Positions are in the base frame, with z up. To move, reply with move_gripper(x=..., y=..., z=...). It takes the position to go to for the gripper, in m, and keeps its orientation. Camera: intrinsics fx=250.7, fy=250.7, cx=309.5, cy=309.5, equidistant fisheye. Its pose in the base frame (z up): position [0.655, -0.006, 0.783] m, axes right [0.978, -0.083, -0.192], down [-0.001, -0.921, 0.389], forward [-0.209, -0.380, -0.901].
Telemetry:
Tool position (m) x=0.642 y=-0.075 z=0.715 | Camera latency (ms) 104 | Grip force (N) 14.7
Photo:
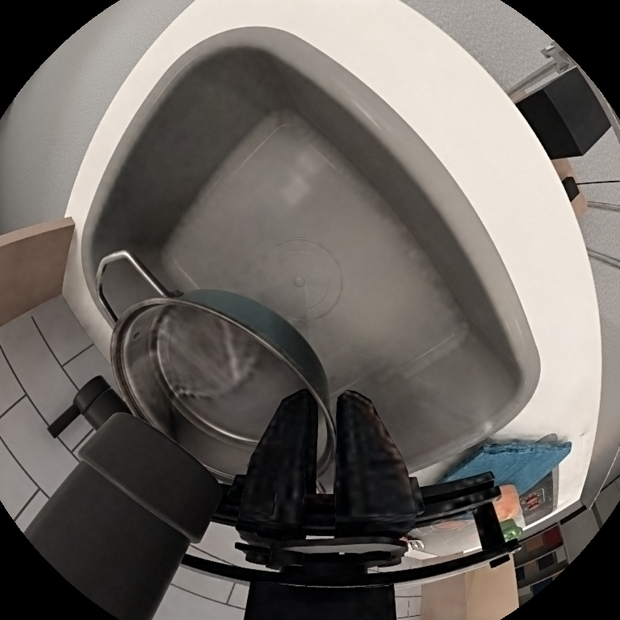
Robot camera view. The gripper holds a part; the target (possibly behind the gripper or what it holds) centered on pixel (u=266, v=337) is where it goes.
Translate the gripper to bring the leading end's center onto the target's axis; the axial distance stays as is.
move_gripper(x=0.661, y=-0.055, z=0.715)
